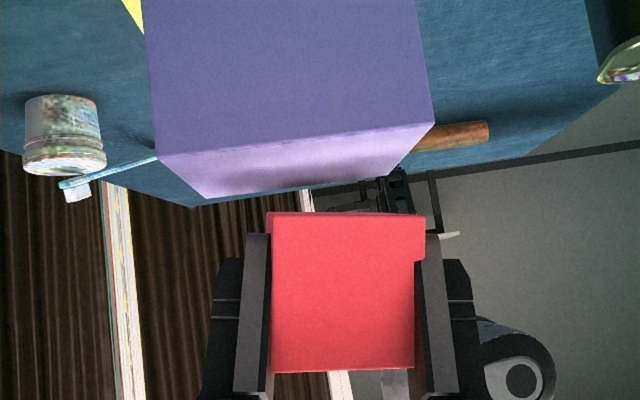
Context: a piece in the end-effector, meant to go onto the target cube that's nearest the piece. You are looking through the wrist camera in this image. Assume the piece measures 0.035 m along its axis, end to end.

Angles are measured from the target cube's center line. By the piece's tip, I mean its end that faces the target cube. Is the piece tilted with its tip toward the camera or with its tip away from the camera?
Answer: It's tilted 7° with its tip toward the camera.
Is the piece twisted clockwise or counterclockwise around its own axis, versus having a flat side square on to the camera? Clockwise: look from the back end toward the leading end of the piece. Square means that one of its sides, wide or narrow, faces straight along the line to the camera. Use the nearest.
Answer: clockwise
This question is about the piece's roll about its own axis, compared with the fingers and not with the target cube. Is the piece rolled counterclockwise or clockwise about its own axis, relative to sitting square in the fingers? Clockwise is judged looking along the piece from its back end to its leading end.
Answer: clockwise
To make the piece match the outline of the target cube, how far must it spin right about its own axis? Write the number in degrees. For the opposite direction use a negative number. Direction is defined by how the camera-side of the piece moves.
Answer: -5
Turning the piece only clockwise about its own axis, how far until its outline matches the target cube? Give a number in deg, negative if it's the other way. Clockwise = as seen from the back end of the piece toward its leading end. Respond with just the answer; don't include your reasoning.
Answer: -5
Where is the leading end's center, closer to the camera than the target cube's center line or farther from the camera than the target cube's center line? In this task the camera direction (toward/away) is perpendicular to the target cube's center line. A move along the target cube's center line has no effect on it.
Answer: farther
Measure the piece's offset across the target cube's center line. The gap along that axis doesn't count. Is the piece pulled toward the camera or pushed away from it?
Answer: pushed
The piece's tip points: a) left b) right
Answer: b
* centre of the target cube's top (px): (298, 169)
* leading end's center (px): (337, 213)
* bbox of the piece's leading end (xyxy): [265, 211, 426, 215]
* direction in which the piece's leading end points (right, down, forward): [0.01, -1.00, 0.00]
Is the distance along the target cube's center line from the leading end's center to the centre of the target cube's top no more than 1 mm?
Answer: no
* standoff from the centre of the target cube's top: 9 mm
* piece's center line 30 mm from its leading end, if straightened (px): (354, 331)
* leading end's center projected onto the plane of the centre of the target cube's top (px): (332, 179)
